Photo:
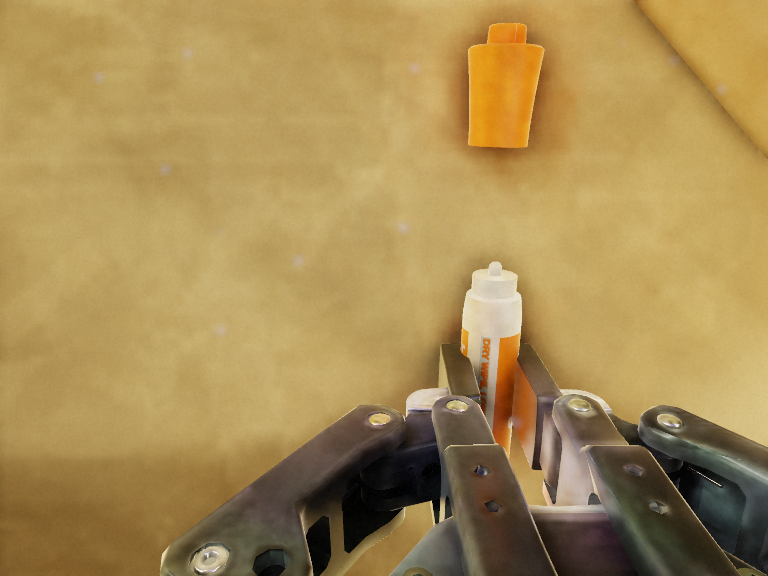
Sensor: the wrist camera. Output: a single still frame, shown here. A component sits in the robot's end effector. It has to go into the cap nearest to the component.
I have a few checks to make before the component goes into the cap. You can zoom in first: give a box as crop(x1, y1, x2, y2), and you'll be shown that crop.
crop(300, 70, 690, 460)
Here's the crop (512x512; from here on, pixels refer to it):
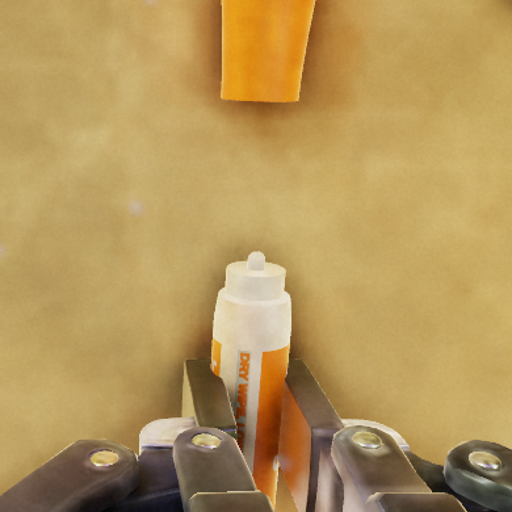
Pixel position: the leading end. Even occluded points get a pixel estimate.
(257, 251)
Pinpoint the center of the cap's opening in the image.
(259, 99)
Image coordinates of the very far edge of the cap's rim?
(259, 97)
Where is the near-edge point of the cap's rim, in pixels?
(258, 101)
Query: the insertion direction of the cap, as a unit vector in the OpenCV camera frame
[0.02, -0.95, -0.32]
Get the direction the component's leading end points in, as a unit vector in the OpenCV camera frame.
[0.01, -0.95, -0.31]
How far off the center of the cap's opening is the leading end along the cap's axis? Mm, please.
32.0 mm
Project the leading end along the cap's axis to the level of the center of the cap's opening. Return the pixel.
(271, 99)
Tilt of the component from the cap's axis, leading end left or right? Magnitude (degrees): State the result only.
1 degree left
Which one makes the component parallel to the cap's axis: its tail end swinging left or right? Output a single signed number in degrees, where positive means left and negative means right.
1
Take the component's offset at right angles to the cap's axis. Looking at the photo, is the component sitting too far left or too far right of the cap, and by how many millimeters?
Too far right, 2.4 mm
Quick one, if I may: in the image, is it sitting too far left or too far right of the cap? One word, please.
right
